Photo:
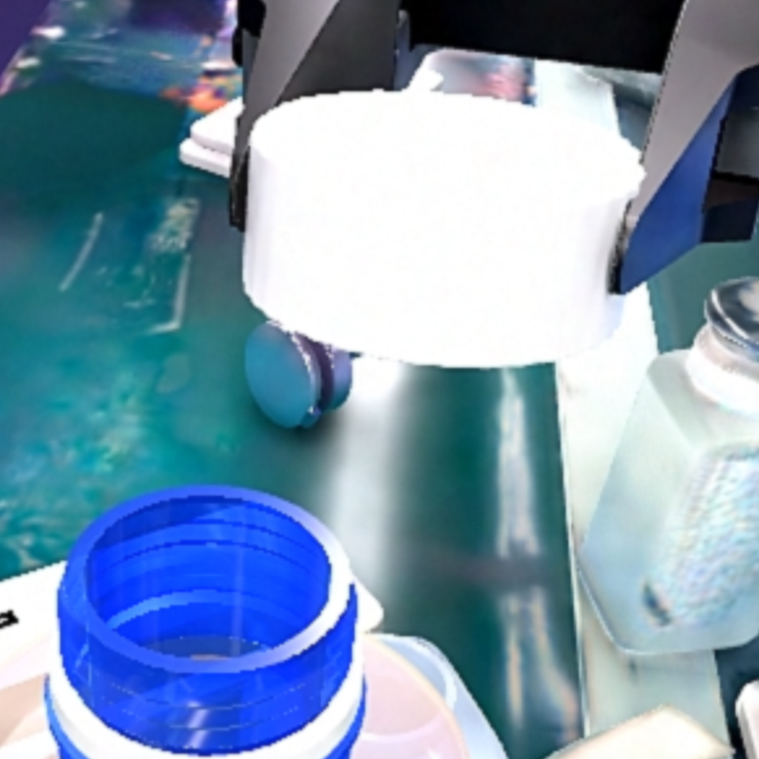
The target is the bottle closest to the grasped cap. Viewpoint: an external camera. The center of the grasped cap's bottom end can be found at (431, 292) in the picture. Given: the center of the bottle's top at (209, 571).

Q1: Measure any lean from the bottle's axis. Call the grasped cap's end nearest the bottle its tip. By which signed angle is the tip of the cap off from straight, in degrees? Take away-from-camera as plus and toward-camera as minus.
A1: -9°

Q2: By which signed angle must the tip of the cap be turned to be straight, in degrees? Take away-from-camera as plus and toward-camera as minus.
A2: +9°

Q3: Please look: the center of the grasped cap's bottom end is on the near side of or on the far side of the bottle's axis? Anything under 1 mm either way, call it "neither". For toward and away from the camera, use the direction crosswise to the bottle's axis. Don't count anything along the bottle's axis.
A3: far side

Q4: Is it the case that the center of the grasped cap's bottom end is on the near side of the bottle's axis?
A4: no

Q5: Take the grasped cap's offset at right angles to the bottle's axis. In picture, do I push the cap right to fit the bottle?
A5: No

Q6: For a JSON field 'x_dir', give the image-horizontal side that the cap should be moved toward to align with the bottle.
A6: left
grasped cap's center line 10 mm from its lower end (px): (443, 191)
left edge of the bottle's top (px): (64, 559)
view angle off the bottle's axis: 49 degrees
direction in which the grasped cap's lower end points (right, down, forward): [-0.07, 0.86, 0.51]
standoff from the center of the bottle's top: 29.3 mm
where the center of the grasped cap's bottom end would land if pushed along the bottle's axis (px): (400, 526)
